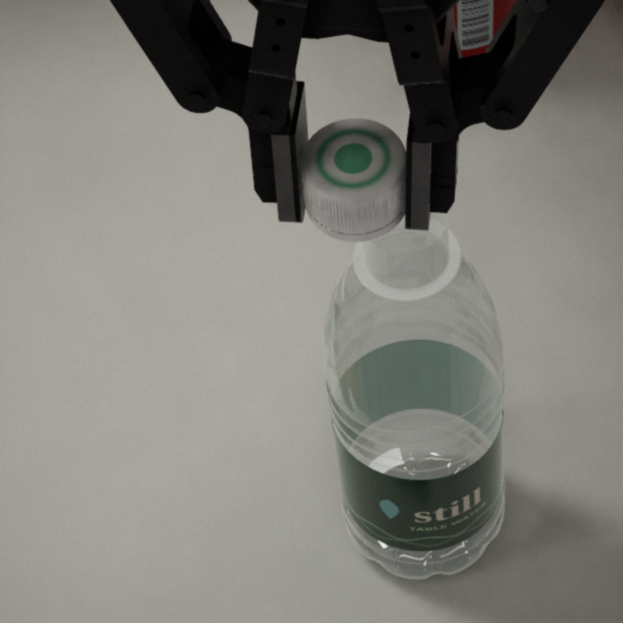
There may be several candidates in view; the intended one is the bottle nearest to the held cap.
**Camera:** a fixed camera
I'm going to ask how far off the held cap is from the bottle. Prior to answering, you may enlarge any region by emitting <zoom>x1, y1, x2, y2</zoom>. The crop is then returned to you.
<zoom>170, 20, 510, 360</zoom>
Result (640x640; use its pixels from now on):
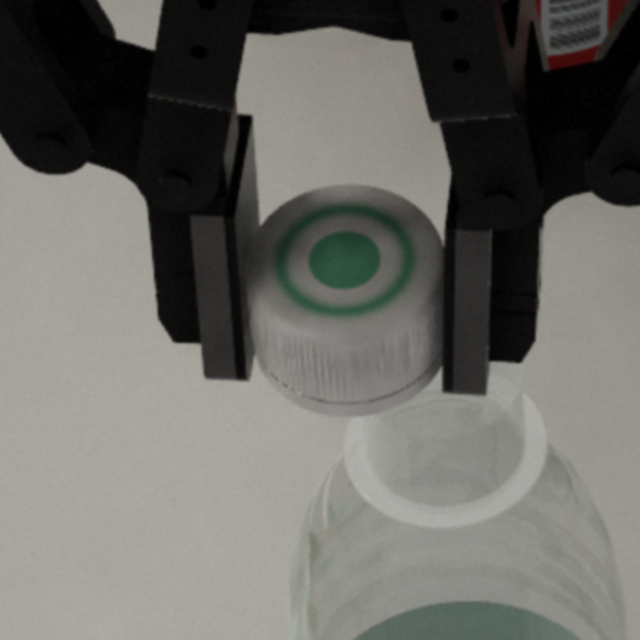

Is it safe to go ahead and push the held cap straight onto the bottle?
Not yet. Move the held cap 13 mm right and 3 mm to the near side. Then push it straight on.

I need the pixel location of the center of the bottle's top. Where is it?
(440,373)

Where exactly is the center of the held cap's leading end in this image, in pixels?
(351,338)

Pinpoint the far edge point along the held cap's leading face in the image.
(347,260)

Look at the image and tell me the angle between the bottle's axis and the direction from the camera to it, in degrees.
37.7

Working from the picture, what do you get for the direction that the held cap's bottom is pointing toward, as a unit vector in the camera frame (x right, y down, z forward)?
[0.07, 0.55, 0.83]

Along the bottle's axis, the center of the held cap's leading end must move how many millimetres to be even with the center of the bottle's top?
6 mm

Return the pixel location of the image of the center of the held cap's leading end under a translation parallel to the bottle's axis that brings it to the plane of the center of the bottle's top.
(354,363)
